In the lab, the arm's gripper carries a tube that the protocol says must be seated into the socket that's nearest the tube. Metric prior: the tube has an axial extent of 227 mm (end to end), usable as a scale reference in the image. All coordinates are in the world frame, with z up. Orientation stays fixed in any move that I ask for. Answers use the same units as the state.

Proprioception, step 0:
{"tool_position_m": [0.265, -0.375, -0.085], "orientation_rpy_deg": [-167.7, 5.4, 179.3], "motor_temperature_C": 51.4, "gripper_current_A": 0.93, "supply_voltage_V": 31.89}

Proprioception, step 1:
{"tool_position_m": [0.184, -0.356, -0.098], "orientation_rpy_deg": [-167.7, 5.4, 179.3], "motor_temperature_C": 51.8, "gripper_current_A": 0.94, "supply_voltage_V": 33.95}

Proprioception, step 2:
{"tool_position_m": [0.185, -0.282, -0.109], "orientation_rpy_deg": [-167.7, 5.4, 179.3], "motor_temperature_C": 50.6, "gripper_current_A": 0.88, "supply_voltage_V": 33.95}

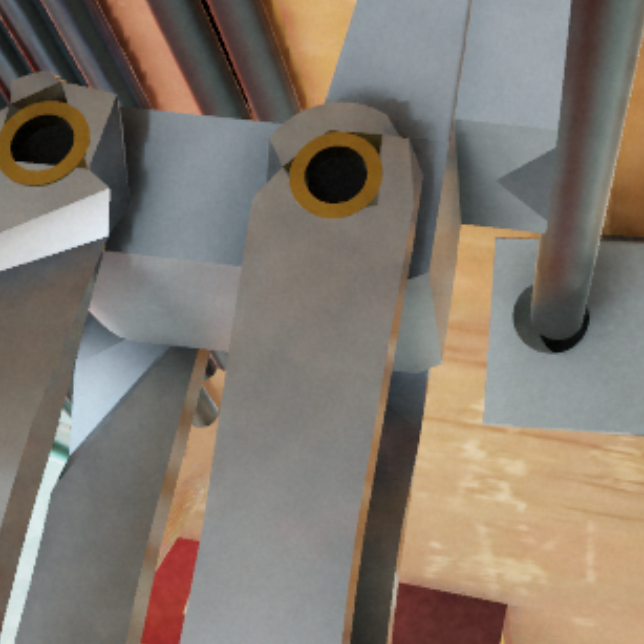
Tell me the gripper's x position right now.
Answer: 0.185
